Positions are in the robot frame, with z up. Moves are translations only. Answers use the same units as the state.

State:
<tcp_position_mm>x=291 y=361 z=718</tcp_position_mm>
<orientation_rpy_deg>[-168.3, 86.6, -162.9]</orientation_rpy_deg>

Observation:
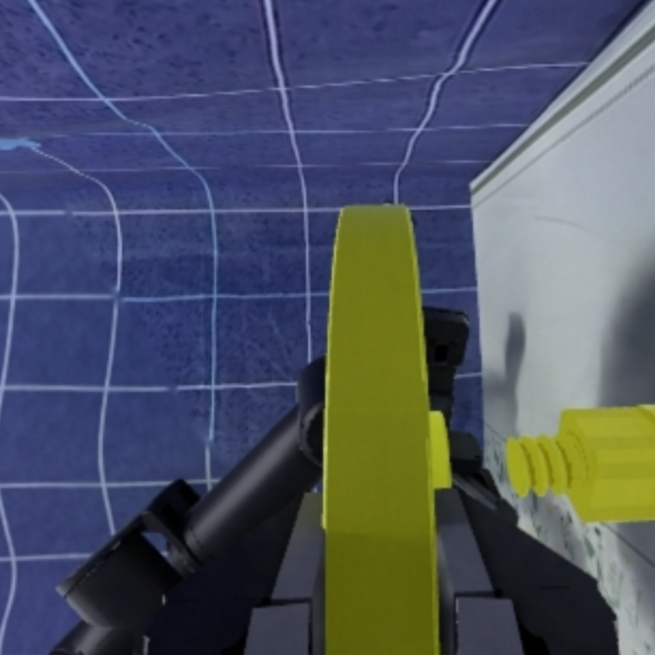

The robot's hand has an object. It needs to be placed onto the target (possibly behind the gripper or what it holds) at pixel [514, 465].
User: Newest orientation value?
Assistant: [-168.3, 86.6, -162.9]
